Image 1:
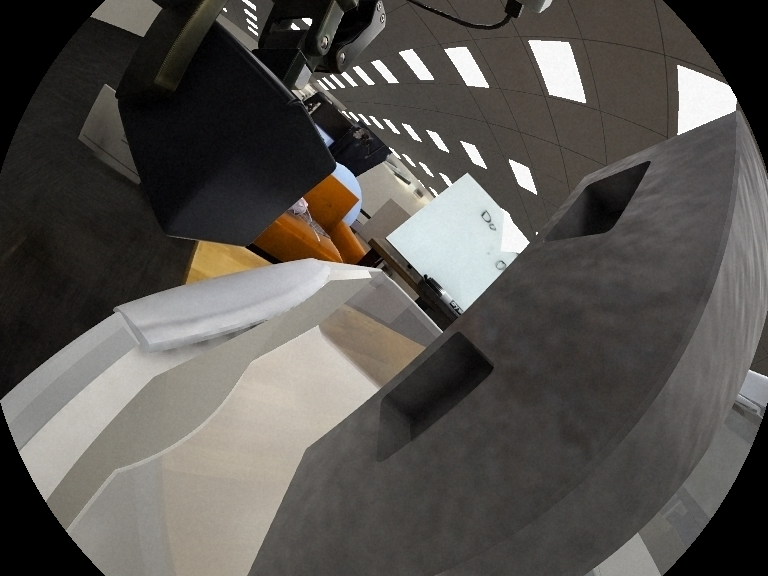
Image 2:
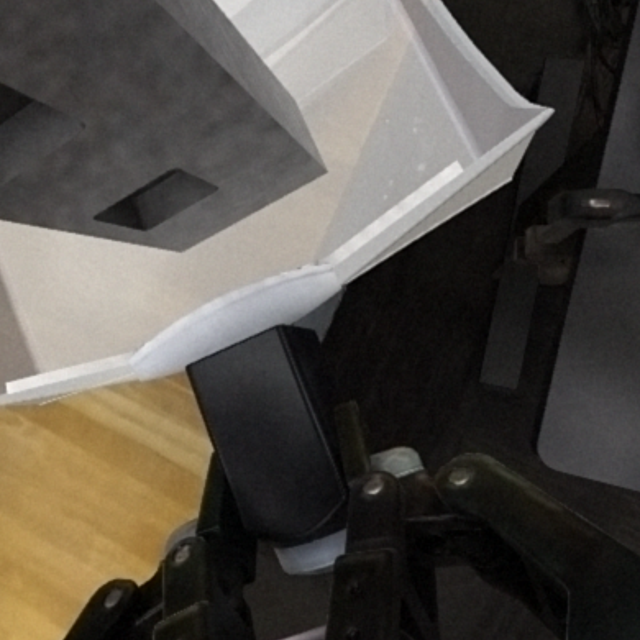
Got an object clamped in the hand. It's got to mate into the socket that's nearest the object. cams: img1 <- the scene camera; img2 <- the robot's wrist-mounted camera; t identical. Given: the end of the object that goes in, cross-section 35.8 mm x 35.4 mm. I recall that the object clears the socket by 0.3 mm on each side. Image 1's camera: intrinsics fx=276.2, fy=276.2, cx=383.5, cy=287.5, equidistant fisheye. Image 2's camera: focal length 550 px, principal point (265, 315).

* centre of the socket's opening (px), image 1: (425, 388)
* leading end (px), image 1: (263, 192)
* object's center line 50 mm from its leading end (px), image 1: (193, 87)
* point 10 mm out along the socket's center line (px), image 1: (400, 365)
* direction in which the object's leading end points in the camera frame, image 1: [0.62, 0.79, 0.02]
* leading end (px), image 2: (252, 346)
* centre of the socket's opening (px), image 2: (159, 202)
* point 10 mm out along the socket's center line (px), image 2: (169, 227)
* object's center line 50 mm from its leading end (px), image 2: (307, 497)
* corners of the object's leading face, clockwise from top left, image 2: (180, 366), (281, 322), (316, 328), (230, 366)
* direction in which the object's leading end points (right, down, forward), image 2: [-0.34, -0.92, 0.21]
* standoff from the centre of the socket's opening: 62 mm
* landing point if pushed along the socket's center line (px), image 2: (181, 178)
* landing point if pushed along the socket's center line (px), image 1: (459, 392)
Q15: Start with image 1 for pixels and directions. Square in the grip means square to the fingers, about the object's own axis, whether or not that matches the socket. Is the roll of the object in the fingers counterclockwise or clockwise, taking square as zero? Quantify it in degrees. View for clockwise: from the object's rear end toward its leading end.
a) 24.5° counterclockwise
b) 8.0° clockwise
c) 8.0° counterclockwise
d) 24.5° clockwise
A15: c
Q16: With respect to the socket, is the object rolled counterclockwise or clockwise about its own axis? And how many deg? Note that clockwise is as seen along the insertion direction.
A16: 0.0°
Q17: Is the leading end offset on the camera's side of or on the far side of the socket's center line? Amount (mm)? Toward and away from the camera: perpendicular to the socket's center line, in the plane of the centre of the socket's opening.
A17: camera's side, 16 mm
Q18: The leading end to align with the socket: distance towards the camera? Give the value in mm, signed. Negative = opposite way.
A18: -16
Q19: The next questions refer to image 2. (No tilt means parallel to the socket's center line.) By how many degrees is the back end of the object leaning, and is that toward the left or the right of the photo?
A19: 3.3°, toward the left.
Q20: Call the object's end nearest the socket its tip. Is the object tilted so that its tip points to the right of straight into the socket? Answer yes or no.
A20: yes
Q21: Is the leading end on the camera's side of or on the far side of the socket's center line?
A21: camera's side
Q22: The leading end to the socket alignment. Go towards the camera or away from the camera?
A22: away
